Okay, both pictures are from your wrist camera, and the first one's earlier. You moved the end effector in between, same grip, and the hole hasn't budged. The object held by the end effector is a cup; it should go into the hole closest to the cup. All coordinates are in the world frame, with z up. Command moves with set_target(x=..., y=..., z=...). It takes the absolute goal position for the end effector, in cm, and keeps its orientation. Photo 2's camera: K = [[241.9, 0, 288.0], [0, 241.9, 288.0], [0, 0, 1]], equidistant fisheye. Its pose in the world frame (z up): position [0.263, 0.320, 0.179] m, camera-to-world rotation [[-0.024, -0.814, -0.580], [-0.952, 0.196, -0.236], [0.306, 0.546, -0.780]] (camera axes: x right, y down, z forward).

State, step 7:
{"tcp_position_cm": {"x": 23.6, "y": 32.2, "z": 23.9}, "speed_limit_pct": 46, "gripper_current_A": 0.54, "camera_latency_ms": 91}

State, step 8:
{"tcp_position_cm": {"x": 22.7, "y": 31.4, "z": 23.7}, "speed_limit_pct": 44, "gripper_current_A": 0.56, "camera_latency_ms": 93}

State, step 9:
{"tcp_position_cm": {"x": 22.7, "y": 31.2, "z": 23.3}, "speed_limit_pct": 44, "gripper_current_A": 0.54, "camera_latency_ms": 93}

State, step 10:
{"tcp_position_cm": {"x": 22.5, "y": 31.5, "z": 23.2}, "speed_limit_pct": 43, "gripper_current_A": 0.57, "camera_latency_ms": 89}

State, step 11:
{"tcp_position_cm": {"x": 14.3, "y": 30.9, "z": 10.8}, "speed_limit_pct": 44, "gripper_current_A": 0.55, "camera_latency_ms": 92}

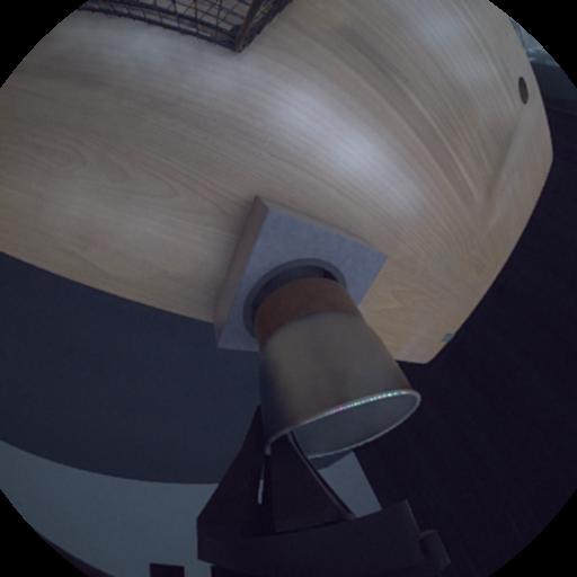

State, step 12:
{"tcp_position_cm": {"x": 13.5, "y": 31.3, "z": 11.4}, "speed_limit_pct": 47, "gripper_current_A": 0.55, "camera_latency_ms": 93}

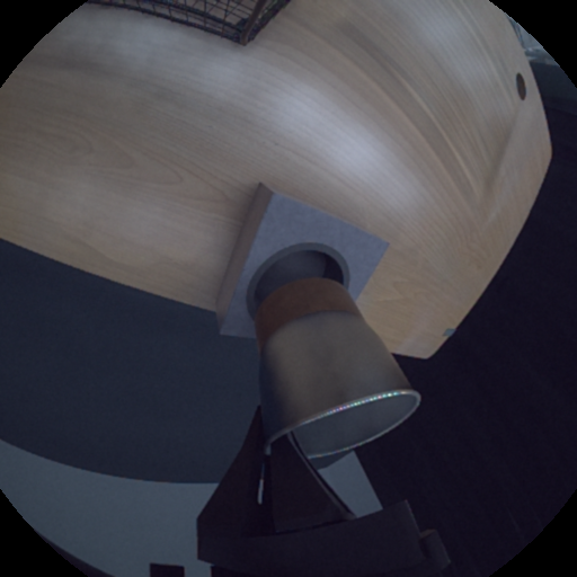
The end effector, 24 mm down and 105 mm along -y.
set_target(x=13.5, y=20.8, z=9.0)

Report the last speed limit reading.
47%
